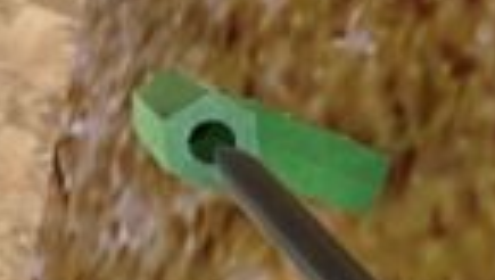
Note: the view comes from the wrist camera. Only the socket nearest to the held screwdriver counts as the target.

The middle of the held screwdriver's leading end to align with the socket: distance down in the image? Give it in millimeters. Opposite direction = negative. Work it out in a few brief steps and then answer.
Leading end at (219,149), socket at (212,142)
Gap along the axis ≈ 7.1 mm
Pushed straight in, it lands at (212,142)
Its miss has a component of 0.4 px down in the image
Scale that way ≈ 7.03 px/mm
Offset = 0.4 / 7.03 = 0.1 mm
Final answer: -0.1
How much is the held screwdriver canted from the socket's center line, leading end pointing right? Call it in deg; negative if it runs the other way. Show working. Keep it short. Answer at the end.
Leading end at (219,149)
30 mm back along its center line: (293,229)
If it were straight, that would be at (258,183)
The difference has a component of 34.3 px right
At about 8.76 px/mm, that's 34.3 / 8.76 = 3.9 mm
Its tail end leans asin(3.9 / 30) = 7° that way, so its leading end points left
Final answer: -7
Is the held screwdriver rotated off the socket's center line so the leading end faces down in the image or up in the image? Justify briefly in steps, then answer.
Leading end at (219,149)
30 mm back along its center line: (293,229)
If it were straight, that would be at (258,183)
The difference has a component of 50.7 px down in the image
At about 8.33 px/mm, that's 50.7 / 8.33 = 6.1 mm
Its tail end leans asin(6.1 / 30) = 12° that way, so its leading end points up in the image
Final answer: up
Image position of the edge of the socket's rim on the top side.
(210,119)
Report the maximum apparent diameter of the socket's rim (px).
48
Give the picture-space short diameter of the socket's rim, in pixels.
44
